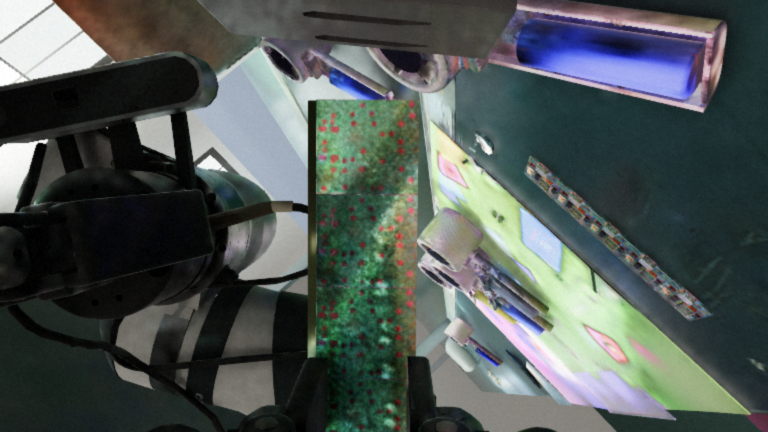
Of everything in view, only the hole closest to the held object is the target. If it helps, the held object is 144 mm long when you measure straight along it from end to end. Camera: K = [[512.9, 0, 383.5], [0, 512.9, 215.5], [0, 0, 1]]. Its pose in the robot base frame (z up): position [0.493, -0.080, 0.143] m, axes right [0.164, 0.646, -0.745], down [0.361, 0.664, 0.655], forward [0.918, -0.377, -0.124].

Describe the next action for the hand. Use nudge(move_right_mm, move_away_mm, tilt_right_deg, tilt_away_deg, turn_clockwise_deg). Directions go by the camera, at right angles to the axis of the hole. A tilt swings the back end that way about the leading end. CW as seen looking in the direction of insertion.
nudge(0.5, 3.0, -6, -1, 0)

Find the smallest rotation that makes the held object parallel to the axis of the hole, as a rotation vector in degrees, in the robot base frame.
[5, -3, 0]

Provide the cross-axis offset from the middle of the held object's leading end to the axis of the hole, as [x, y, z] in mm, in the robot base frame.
[2.8, -1.0, -0.7]

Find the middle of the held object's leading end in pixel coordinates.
[363, 100]

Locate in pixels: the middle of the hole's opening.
[370, 42]

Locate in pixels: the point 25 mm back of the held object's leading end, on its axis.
[362, 183]

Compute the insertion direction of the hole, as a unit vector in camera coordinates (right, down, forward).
[0.11, -0.99, -0.04]

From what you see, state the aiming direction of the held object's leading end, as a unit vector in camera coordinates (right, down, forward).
[0.01, -1.00, -0.06]

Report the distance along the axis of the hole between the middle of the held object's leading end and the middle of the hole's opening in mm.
18.4 mm

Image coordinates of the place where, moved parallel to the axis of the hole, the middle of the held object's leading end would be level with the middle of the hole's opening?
[369, 39]

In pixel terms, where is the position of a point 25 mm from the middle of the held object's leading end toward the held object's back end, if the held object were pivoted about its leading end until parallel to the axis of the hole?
[354, 182]

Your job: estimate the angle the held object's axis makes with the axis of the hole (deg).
5.7
